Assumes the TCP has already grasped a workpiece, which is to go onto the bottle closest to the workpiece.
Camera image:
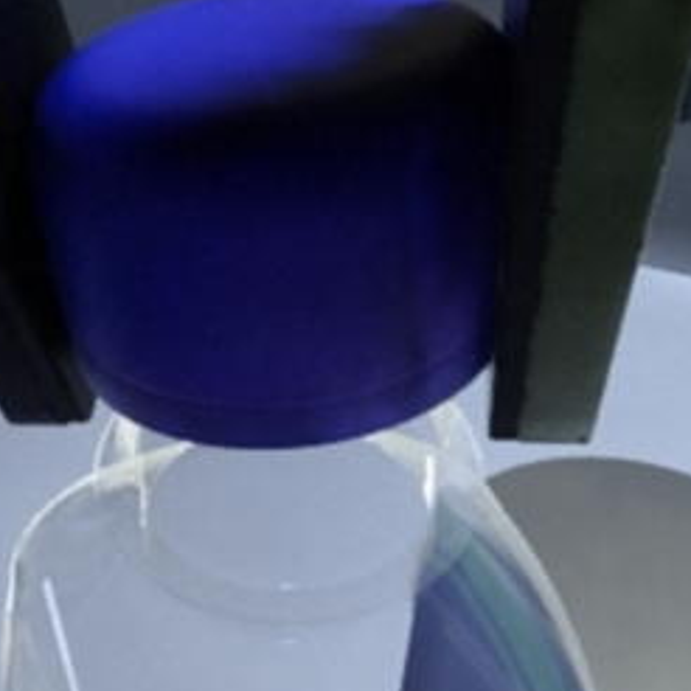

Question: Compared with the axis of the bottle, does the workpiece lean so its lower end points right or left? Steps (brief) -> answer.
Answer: Lower end at (285, 315)
10 mm back along its center line: (274, 187)
If it were straight, that would be at (287, 192)
The difference has a component of 13.6 px left
At about 15.35 px/mm, that's 13.6 / 15.35 = 0.9 mm
Its rear end leans asin(0.9 / 10) = 5° that way, so its lower end points right
=> right
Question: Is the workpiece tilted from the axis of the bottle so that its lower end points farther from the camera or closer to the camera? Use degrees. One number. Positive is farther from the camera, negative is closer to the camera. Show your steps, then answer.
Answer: If it were straight, the workpiece would be seen about 53° from end-on
It's seen about 57° from end-on
Its rear end leans 57 - 53 = 4° farther from the camera, so its lower end points closer to the camera
=> -4
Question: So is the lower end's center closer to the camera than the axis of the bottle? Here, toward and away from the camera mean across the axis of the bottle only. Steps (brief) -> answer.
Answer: Lower end at (285, 315), bottle at (286, 443)
Gap along the axis ≈ 14.6 mm
Pushed straight on, it lands at (284, 457)
Its miss has a component of 14.0 px closer to the camera
Scale that way ≈ 8.47 px/mm
Offset = 14.0 / 8.47 = 1.7 mm
=> yes
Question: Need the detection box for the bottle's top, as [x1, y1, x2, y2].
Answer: [109, 333, 469, 585]
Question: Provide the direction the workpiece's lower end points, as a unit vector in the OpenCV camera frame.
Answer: [0.15, 0.75, 0.65]
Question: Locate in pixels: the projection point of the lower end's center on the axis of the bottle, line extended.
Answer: (288, 302)
